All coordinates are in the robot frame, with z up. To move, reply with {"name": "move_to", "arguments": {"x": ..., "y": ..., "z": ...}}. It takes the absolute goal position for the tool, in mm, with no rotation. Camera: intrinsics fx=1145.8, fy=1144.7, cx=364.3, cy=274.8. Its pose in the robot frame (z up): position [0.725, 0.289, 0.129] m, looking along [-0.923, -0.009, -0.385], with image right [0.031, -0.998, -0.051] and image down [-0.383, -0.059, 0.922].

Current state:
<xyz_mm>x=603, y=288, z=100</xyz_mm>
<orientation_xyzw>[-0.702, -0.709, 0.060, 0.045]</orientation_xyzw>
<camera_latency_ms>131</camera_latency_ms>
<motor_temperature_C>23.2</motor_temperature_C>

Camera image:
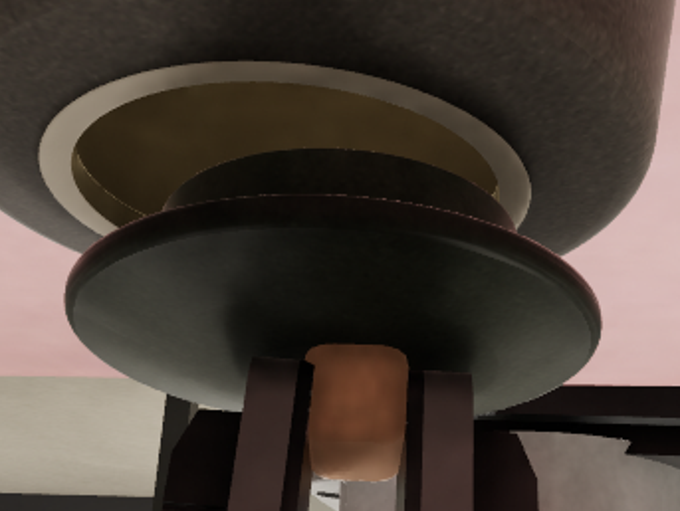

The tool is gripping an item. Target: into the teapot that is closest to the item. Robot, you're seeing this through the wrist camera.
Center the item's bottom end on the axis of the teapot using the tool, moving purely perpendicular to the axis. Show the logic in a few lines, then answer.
Now at x=603, y=288, z=100
Move by x=0, y=7, z=0
x: 603 + 0 = 603
y: 288 + 7 = 295
z: 100 + 0 = 100
Answer: {"name": "move_to", "arguments": {"x": 603, "y": 295, "z": 100}}
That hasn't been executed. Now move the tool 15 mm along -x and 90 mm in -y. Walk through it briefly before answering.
Now at x=603, y=288, z=100
Move by x=-15, y=-90, z=0
x: 603 - 15 = 588
y: 288 - 90 = 198
z: 100 + 0 = 100
Answer: {"name": "move_to", "arguments": {"x": 588, "y": 198, "z": 100}}
